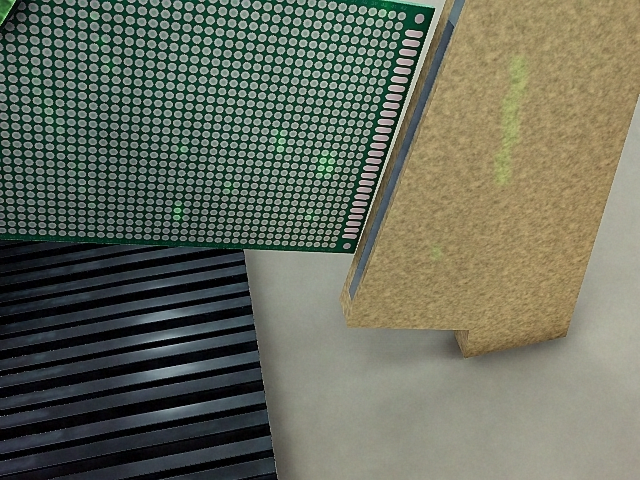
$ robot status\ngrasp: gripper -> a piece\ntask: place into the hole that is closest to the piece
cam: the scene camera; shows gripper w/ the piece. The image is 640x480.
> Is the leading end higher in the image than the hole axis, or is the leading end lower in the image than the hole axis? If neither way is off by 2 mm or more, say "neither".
Higher
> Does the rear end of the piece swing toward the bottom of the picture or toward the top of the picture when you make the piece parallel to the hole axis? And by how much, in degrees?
1° up
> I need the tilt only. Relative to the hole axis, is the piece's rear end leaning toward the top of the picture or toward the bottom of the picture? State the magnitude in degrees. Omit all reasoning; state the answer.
1° down
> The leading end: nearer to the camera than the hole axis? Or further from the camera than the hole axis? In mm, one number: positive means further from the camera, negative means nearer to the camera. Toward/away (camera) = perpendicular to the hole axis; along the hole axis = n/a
5.1
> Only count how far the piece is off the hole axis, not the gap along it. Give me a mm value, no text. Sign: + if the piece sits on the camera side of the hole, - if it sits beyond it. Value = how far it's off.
-5.1
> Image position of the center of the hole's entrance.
(398, 165)
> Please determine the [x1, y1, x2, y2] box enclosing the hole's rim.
[357, 19, 454, 278]
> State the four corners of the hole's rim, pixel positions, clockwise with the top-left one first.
(448, 19), (454, 26), (360, 278), (357, 269)
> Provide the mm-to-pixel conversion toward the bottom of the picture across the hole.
3.6
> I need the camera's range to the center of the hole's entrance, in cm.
18.9 cm
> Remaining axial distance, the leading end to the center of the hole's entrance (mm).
1.4 mm
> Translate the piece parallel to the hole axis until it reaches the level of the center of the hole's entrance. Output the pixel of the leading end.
(393, 145)
